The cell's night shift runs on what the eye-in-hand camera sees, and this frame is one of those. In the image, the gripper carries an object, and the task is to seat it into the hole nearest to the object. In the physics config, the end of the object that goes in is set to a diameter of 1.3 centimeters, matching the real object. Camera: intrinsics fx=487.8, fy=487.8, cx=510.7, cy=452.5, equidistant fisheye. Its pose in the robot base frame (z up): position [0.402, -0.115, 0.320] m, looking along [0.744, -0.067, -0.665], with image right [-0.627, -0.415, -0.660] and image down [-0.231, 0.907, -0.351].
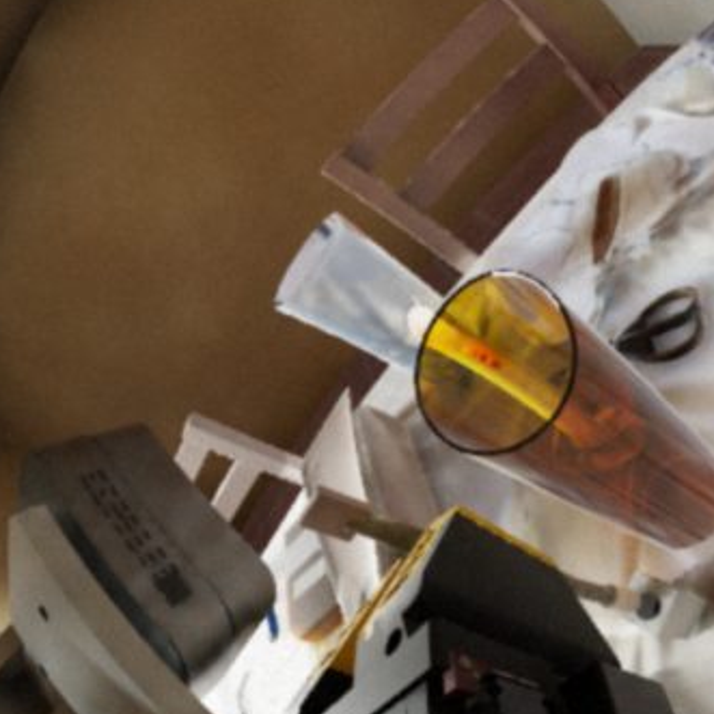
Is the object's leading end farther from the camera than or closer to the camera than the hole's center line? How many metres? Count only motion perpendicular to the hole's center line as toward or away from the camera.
Farther, 0.009 m
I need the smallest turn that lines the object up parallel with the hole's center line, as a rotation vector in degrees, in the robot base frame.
[0, -2, 0]
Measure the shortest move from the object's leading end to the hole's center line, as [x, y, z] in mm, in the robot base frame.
[-8.4, -1.6, 0.0]
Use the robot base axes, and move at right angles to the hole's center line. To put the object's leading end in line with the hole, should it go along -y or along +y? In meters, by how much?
-y, 0.002 m
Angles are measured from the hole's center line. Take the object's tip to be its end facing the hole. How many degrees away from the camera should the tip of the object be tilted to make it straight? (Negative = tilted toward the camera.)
2°
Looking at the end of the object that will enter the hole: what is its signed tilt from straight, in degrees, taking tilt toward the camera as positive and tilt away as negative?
2°
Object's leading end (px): (633,602)
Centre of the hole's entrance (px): (647,606)
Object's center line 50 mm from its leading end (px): (578,588)
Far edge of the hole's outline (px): (635,603)
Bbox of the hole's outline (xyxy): [634, 591, 661, 620]
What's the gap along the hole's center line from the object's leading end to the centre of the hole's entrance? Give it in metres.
Unclear from this far: about 0.000 to 0.020 m. A closer look would help.
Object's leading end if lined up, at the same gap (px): (647,606)
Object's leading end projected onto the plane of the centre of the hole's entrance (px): (634,602)
